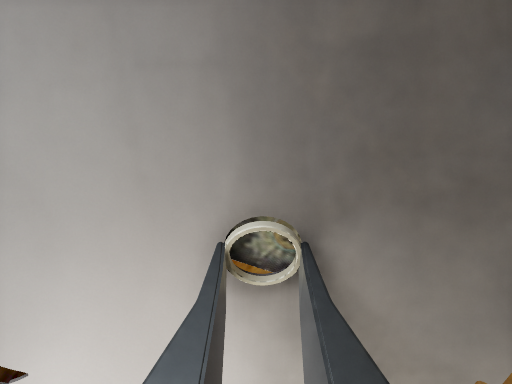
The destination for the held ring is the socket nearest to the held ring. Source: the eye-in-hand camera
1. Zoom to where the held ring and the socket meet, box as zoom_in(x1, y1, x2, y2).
zoom_in(190, 190, 350, 350)
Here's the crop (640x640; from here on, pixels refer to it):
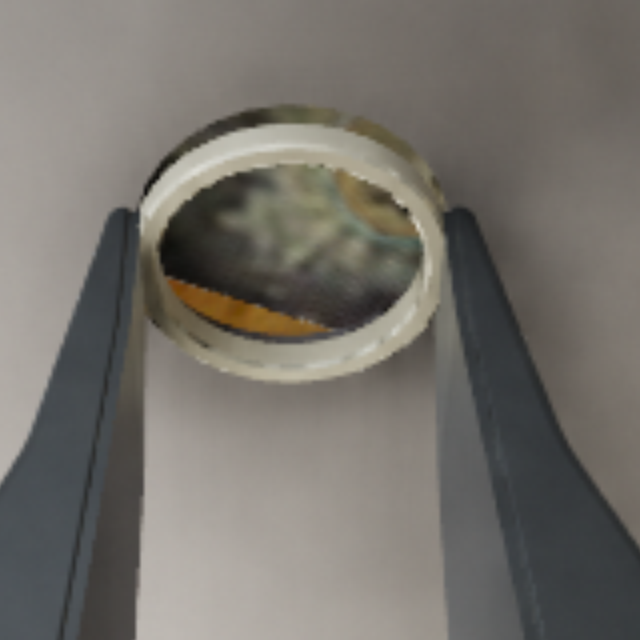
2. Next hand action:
It's lined up and straight, so guide it straight in.
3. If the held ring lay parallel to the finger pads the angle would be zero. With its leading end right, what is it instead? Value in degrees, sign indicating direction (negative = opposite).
0
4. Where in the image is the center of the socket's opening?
(292,233)
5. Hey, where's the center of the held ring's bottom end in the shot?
(290,247)
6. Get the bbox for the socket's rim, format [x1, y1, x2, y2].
[135, 105, 448, 348]
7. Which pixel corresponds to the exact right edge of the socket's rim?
(449,228)
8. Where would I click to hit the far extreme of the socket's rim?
(295,350)
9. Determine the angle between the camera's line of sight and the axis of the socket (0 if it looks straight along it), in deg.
39 deg
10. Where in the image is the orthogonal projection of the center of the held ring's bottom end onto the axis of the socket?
(292,245)
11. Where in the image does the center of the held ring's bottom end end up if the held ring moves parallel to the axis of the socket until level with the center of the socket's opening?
(290,235)
